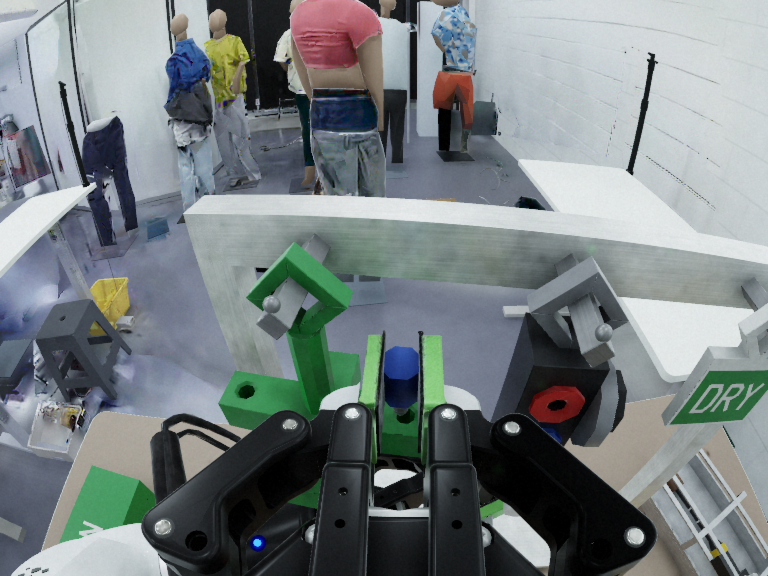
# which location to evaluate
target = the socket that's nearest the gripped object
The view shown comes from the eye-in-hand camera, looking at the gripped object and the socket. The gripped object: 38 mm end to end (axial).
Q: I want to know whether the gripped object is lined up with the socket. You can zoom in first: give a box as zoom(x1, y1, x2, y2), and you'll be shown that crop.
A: zoom(310, 340, 440, 470)
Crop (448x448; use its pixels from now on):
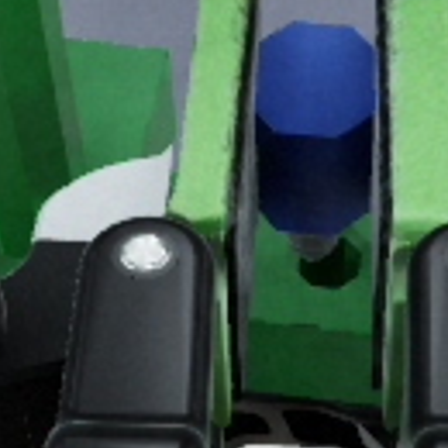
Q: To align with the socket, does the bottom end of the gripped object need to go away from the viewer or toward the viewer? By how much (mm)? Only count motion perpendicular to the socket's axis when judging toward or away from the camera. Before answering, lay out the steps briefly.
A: Lower end at (312, 249), socket at (329, 255)
Gap along the axis ≈ 11.2 mm
Pushed straight in, it lands at (311, 294)
Its miss has a component of 39.7 px toward the viewer
Scale that way ≈ 5.94 px/mm
Offset = 39.7 / 5.94 = 6.7 mm
So: Away, 6.7 mm
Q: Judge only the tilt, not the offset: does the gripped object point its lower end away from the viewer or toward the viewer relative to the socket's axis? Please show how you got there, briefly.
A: Lower end at (312, 249)
30 mm back along its center line: (313, 118)
If it were straight, that would be at (315, 101)
The difference has a component of 16.3 px toward the viewer
At about 6.67 px/mm, that's 16.3 / 6.67 = 2.4 mm
Its tail end leans asin(2.4 / 30) = 5° that way, so its lower end points away from the viewer
So: Away
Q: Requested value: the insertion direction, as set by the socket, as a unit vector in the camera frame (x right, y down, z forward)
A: [0.02, 0.79, 0.61]
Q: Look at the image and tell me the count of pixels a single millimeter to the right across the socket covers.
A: 7.2
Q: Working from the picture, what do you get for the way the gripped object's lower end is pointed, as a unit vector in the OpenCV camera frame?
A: [0.03, 0.74, 0.67]
